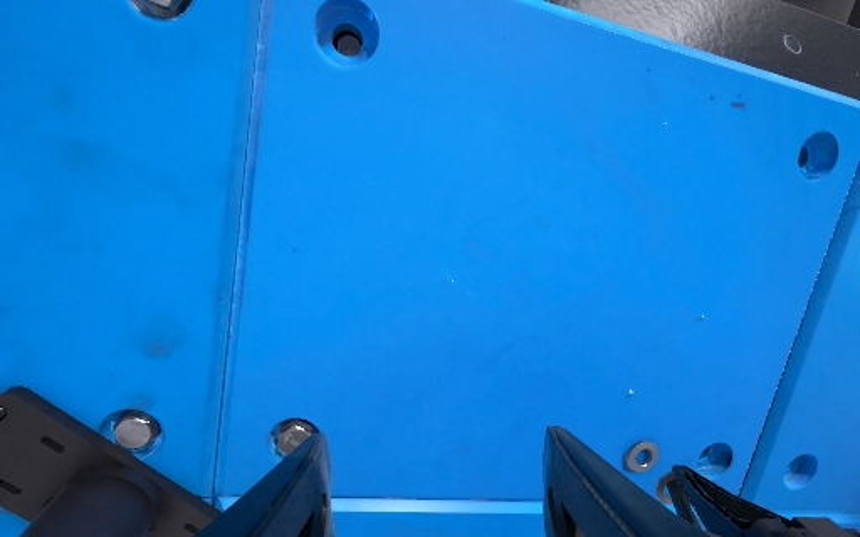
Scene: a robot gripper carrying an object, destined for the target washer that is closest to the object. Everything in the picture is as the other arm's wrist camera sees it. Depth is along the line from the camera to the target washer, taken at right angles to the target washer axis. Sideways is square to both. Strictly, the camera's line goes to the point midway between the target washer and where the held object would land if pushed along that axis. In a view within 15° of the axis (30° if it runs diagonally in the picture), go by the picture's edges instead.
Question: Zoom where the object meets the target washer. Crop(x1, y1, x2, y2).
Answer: crop(550, 367, 720, 537)
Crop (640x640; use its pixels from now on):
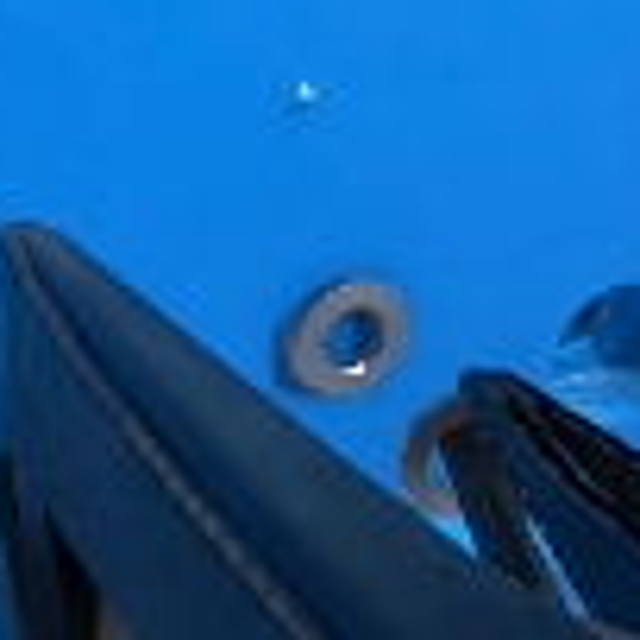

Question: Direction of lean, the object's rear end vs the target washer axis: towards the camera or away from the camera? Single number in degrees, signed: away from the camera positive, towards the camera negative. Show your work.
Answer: If it were straight, the object would be seen about 55° from end-on
It's seen about 50° from end-on
Its rear end leans 55 - 50 = 5° towards the camera, so its leading end points away from the camera
So: -5

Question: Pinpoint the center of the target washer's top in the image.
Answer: (354, 339)

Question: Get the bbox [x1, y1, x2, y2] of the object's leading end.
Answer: [394, 387, 520, 510]

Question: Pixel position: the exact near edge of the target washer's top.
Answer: (319, 305)

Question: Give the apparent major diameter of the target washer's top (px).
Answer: 126 px

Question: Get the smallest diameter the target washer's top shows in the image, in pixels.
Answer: 95 px

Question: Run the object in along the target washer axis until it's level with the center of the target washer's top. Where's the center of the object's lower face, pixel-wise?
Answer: (352, 347)
